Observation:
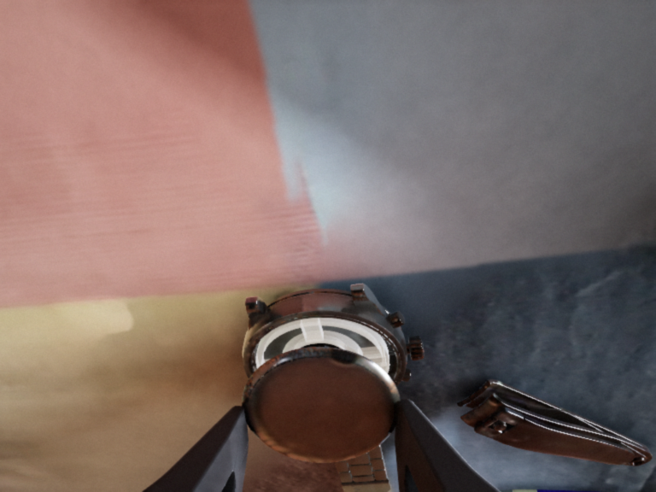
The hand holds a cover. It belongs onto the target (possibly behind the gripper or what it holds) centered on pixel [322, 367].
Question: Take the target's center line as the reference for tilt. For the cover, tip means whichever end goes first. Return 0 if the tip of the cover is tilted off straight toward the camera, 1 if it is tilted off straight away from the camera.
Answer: 1

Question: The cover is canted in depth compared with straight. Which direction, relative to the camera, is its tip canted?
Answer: Away from the camera
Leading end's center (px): (321, 405)
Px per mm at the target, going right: 3.7
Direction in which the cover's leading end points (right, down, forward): [0.02, -0.46, 0.89]
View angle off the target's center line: 54 degrees
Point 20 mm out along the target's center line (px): (319, 440)
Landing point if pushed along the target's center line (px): (322, 370)
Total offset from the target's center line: 1.0 mm
